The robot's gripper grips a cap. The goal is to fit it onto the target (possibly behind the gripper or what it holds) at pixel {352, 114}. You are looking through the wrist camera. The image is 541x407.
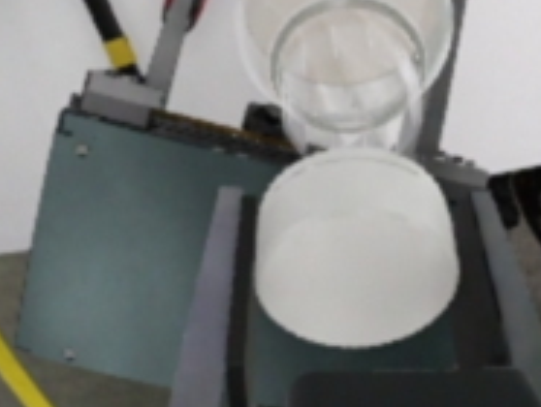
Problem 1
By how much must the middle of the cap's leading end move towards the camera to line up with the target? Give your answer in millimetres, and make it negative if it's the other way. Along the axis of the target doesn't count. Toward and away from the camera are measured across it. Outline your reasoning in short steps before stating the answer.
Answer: Leading end at x=353, y=220, target at x=352, y=114
Gap along the axis ≈ 30.9 mm
Pushed straight on, it lands at x=346, y=134
Its miss has a component of 19.5 px farther from the camera
Scale that way ≈ 3.55 px/mm
Offset = 19.5 / 3.55 = 5.5 mm
Answer: 5.5

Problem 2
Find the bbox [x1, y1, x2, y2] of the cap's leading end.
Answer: [258, 145, 446, 284]

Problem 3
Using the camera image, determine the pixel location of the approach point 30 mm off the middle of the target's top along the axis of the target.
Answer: x=359, y=196

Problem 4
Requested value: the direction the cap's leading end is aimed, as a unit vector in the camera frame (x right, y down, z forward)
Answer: [-0.06, -0.52, 0.85]

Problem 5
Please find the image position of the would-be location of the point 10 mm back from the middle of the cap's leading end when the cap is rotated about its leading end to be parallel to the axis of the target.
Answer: x=355, y=254

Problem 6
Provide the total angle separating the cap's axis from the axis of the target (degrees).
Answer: 2
